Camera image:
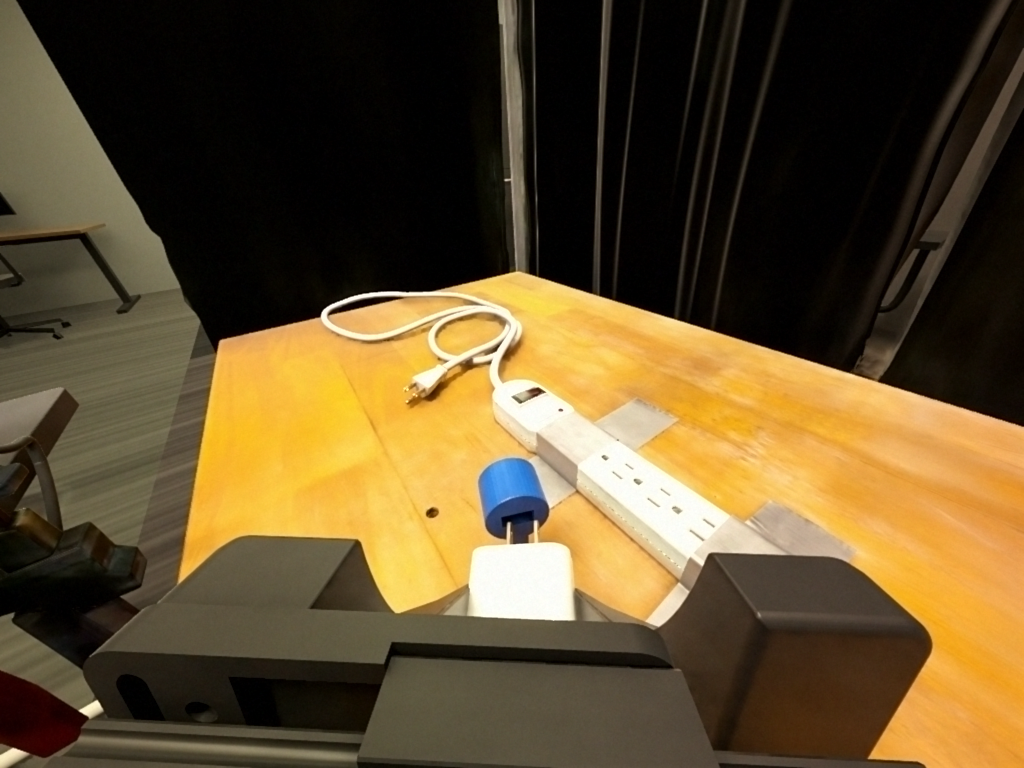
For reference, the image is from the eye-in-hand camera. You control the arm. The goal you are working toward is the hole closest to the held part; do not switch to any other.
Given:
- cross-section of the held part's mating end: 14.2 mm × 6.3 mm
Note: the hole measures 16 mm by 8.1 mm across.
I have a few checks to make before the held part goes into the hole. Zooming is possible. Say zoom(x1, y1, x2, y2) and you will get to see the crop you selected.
zoom(470, 460, 620, 610)
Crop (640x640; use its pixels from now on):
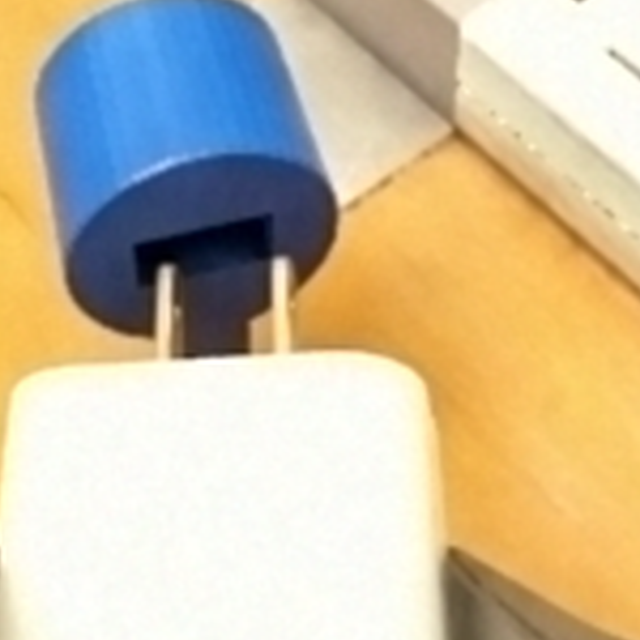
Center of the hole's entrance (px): (204, 250)
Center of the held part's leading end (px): (228, 266)
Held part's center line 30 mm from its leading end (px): (223, 571)
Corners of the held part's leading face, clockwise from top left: (160, 257), (286, 249), (296, 275), (172, 283)
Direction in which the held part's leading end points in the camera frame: [0.04, -0.66, 0.75]
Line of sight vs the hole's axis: 54.9°
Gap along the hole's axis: 2 mm
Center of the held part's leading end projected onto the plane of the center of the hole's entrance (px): (223, 249)
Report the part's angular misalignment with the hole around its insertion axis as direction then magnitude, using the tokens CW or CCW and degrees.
CCW 10.7
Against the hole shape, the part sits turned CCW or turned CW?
CCW
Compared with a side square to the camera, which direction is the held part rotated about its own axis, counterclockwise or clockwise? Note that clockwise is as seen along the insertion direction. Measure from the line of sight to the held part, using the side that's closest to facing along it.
Counterclockwise
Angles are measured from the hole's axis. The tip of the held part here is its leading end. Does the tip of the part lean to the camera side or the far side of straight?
It leans to the camera side, by 6.9°.
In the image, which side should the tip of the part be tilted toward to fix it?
Left
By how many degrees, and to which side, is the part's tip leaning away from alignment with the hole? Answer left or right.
16.2 degrees, right
